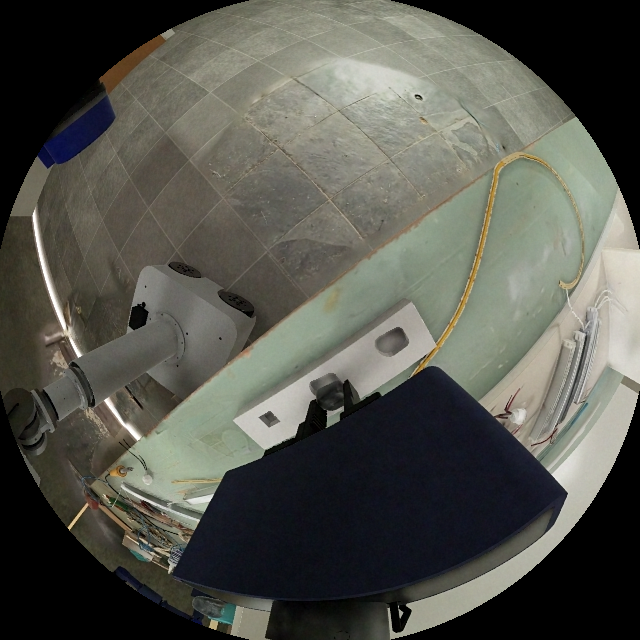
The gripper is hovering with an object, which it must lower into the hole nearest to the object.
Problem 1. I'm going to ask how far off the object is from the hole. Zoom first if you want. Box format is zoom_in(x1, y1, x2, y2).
zoom_in(290, 340, 390, 440)
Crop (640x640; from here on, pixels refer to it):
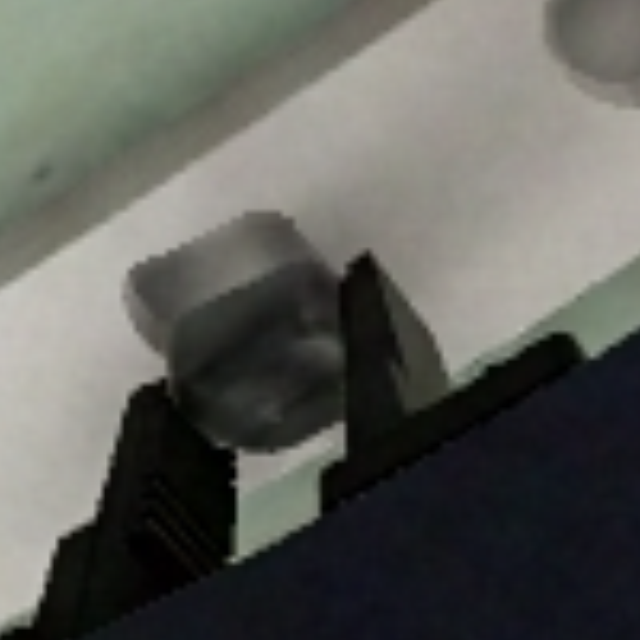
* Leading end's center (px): (265, 329)
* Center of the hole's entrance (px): (228, 297)
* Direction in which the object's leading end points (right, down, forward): [-0.07, -0.34, 0.94]
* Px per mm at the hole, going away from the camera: 6.1
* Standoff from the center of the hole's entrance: 4.6 mm
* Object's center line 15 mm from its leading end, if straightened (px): (268, 389)
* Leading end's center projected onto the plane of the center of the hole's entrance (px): (265, 312)
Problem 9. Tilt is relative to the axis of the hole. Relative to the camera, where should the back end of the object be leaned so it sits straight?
Toward the camera
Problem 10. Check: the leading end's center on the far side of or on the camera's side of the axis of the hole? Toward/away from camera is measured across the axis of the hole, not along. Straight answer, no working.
Far side
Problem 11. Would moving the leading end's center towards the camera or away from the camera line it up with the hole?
Towards
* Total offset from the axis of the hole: 5.7 mm
